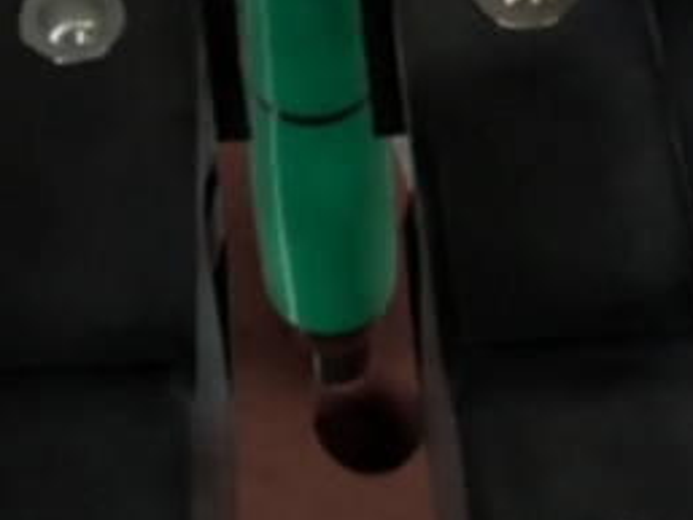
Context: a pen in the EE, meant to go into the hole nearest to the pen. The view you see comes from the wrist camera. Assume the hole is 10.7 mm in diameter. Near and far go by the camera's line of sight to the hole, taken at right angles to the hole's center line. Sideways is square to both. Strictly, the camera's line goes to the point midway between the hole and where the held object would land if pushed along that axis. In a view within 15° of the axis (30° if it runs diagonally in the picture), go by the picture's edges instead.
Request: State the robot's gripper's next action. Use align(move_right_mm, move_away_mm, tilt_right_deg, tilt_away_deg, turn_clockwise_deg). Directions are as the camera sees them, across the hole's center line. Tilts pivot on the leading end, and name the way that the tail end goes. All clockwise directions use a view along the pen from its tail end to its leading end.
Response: align(5.3, -2.6, 12, 0, 0)
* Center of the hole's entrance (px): [369, 419]
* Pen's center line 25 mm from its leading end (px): [327, 235]
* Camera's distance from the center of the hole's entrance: 27.1 cm
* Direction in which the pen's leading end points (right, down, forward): [0.07, 0.55, 0.83]
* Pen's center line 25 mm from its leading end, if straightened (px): [383, 260]
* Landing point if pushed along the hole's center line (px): [330, 370]
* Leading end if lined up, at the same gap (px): [375, 407]
